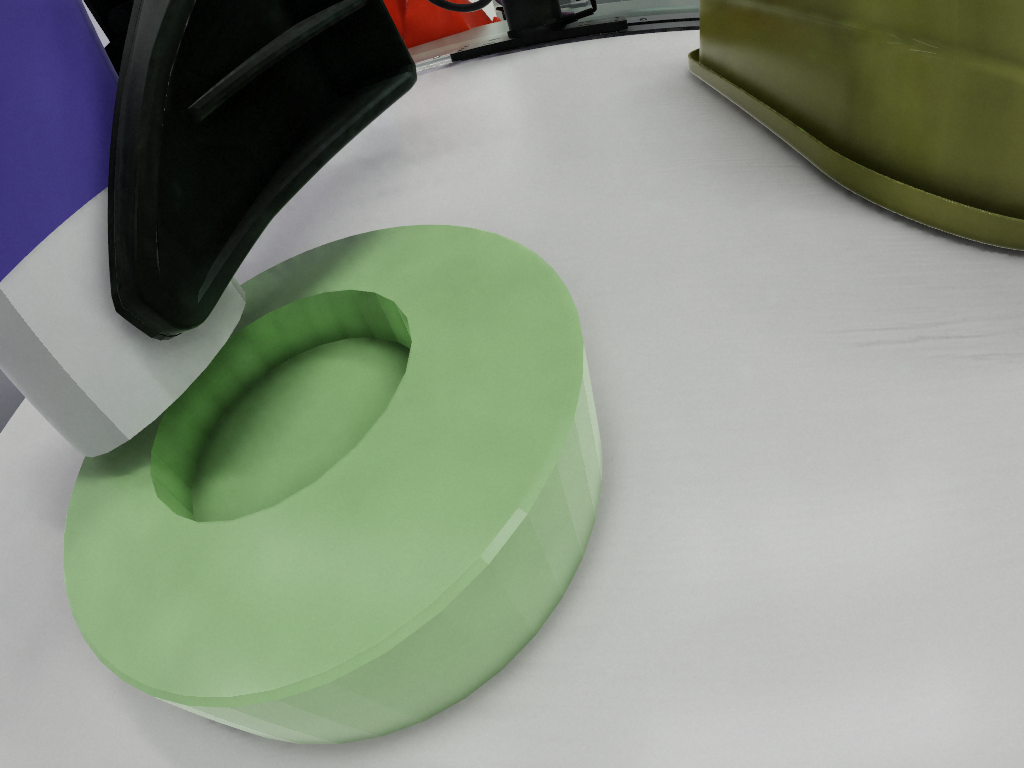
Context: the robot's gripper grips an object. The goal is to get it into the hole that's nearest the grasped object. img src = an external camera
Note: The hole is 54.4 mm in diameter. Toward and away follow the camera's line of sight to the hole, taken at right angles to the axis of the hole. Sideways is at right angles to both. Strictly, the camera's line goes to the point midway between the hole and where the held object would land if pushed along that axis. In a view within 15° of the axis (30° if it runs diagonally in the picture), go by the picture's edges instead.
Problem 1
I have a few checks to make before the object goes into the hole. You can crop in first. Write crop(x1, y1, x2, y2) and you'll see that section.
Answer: crop(0, 100, 590, 690)
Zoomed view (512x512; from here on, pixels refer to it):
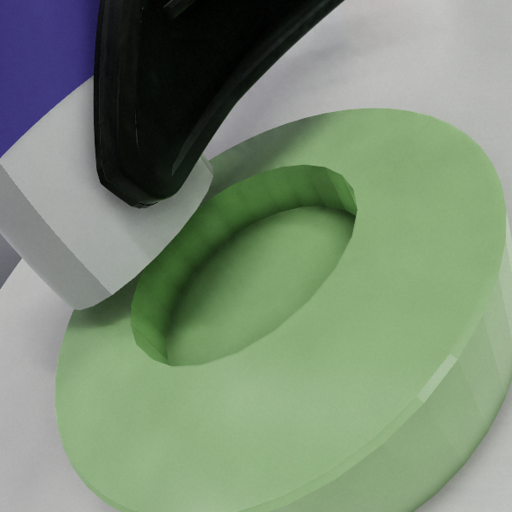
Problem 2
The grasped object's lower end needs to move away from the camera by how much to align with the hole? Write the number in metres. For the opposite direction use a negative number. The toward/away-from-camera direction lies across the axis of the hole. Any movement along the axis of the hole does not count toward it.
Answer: -0.029
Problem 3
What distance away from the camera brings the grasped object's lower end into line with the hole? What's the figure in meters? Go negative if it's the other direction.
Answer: -0.029
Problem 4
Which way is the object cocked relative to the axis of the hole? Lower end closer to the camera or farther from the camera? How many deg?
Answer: 4° closer
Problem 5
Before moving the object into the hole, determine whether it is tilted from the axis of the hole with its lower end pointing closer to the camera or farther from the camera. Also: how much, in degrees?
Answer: 4° closer
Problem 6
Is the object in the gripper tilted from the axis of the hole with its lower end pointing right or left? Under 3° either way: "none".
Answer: none
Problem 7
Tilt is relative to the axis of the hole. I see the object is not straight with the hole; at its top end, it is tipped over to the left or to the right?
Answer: It is tipped to the left.
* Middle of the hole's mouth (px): (232, 248)
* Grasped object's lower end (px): (134, 228)
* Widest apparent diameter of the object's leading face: 200 px
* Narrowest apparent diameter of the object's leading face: 59 px
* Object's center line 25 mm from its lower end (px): (72, 149)
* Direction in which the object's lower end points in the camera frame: [0.30, 0.69, 0.66]
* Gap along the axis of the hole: 0.006 m
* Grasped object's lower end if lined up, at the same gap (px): (216, 226)
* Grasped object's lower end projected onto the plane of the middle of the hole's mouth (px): (148, 246)
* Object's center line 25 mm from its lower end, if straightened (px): (75, 147)
